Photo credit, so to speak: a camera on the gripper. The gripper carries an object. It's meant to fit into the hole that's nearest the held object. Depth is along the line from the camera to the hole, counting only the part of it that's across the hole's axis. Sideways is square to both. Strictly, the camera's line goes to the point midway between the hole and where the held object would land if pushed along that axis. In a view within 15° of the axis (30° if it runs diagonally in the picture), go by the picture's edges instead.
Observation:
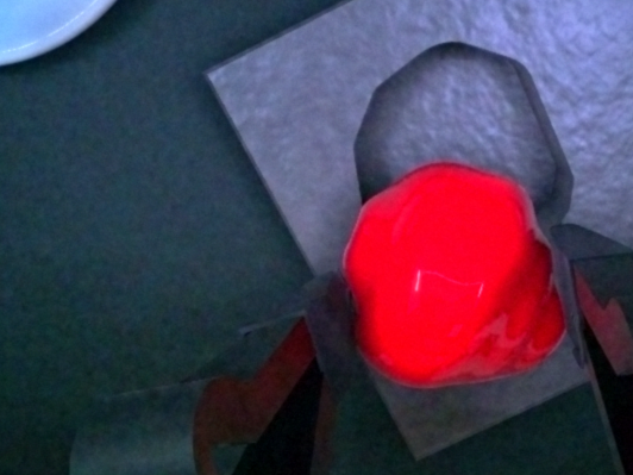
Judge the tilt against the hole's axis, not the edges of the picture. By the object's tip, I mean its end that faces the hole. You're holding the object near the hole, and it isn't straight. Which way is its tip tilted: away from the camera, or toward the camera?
toward

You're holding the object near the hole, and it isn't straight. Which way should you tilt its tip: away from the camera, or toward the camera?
away

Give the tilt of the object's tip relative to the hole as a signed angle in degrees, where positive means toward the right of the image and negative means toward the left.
+13°

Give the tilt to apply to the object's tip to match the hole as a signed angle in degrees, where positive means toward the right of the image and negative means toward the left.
-13°

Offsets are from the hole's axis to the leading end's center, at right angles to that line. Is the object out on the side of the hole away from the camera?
Yes

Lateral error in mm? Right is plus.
-15 mm
